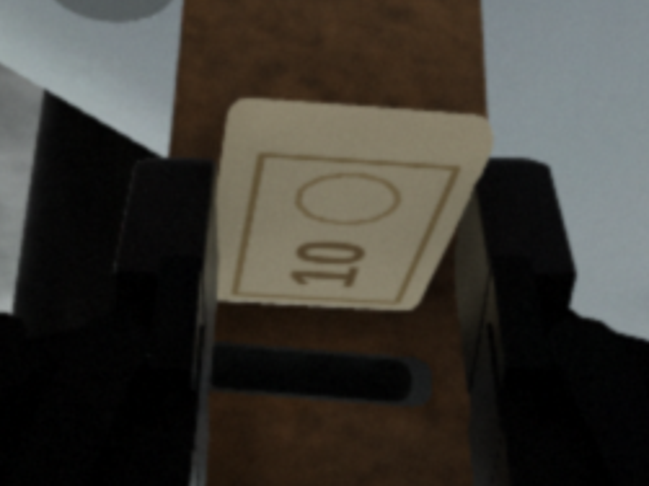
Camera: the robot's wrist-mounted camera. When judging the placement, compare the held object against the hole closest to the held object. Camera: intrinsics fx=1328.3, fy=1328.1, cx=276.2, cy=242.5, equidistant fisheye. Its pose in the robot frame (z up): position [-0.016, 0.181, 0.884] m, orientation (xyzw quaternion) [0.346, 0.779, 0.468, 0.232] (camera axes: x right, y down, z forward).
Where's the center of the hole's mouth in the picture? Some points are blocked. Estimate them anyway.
[308, 373]
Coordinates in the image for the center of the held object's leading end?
[311, 292]
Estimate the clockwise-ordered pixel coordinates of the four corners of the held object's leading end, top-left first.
[205, 268], [415, 280], [417, 315], [204, 304]
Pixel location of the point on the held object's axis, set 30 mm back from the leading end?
[351, 162]
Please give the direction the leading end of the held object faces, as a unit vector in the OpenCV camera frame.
[-0.11, 0.46, 0.88]
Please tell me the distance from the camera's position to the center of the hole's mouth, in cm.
16.7 cm
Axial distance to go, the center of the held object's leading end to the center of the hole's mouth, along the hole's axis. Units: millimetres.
11 mm
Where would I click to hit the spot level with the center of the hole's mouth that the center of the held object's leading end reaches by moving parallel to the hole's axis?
[298, 329]
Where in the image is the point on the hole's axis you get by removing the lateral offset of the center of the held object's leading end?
[322, 339]
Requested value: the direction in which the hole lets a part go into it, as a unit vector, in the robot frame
[0.83, 0.55, 0.00]
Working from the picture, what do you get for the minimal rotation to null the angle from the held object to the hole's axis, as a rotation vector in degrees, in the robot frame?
[-1, 1, -1]
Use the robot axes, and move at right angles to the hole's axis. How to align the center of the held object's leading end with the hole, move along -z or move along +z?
+z
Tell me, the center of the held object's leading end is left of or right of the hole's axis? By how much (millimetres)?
left, 3 mm
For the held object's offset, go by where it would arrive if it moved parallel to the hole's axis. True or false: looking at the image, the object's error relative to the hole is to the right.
False
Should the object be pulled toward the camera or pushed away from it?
pulled
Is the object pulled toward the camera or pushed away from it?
pushed
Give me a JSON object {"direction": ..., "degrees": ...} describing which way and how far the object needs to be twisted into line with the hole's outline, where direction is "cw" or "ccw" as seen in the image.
{"direction": "cw", "degrees": 1.6}
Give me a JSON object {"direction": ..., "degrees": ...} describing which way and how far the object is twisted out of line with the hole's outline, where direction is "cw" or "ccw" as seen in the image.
{"direction": "ccw", "degrees": 1.6}
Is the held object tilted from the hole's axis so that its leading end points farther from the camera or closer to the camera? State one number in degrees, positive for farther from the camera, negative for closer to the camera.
-0.7
